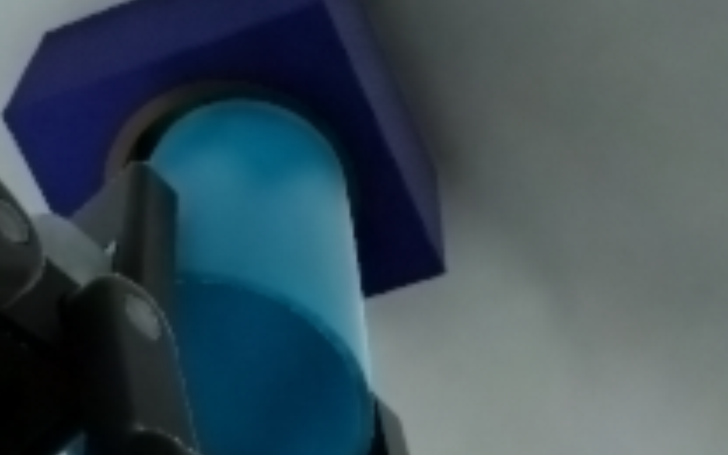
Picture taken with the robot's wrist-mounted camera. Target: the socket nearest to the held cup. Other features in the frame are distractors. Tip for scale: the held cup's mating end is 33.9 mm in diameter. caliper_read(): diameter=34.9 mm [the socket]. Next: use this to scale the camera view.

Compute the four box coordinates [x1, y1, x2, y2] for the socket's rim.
[121, 97, 340, 291]
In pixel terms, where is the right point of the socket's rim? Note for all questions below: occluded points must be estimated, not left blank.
(339, 217)
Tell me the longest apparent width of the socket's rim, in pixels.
221 px
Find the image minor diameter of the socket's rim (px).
192 px
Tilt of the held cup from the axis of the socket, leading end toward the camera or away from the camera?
Toward
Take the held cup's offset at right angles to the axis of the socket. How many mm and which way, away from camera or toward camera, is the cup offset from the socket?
3.3 mm toward the camera.
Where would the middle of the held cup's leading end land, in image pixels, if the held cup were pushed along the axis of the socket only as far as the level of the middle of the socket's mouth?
(247, 181)
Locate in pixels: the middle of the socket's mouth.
(229, 196)
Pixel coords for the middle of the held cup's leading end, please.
(246, 183)
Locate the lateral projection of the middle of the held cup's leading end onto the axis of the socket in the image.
(229, 199)
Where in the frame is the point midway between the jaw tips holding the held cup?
(217, 325)
